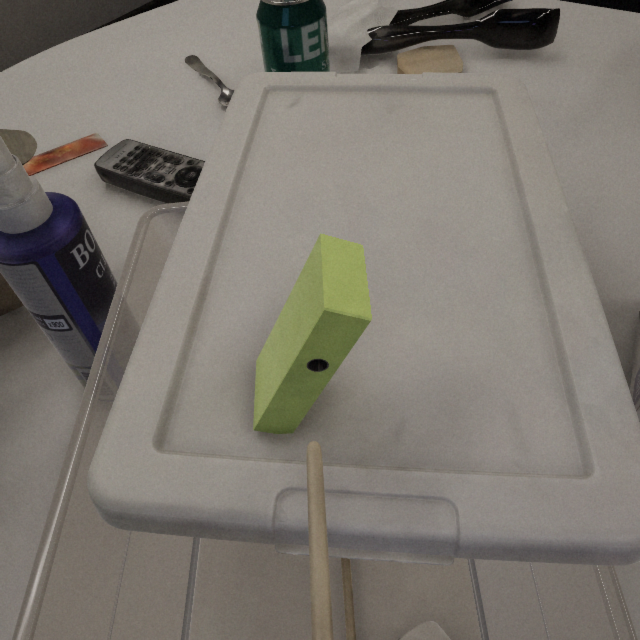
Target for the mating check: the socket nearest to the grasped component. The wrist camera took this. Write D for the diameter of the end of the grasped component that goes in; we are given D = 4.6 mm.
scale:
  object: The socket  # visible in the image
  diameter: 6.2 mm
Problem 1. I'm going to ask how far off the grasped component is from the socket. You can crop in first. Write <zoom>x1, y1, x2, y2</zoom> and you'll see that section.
<zoom>180, 340, 400, 560</zoom>
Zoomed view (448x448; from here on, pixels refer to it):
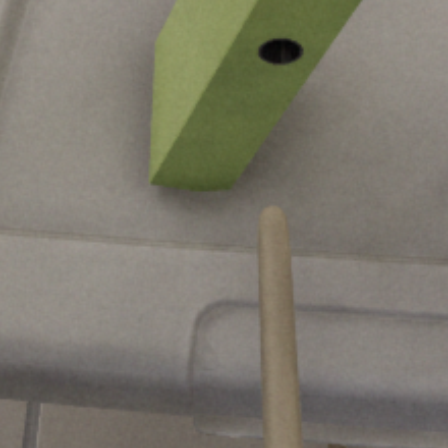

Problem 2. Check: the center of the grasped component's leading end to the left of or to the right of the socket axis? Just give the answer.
left

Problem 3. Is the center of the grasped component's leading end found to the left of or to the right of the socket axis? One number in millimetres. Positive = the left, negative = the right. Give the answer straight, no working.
2.0

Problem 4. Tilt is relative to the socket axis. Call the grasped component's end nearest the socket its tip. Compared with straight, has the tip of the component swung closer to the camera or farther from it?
farther

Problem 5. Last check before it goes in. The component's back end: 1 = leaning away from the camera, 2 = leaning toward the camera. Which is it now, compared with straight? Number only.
2
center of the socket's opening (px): [280, 51]
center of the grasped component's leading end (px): [272, 213]
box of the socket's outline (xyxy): [260, 39, 300, 63]
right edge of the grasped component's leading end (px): [287, 212]
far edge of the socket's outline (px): [280, 63]
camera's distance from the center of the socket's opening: 18.3 cm
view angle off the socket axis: 54°
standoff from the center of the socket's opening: 28.2 mm
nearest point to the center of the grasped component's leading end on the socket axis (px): [286, 213]
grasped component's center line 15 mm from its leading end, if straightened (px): [275, 314]
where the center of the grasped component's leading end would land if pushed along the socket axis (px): [267, 51]
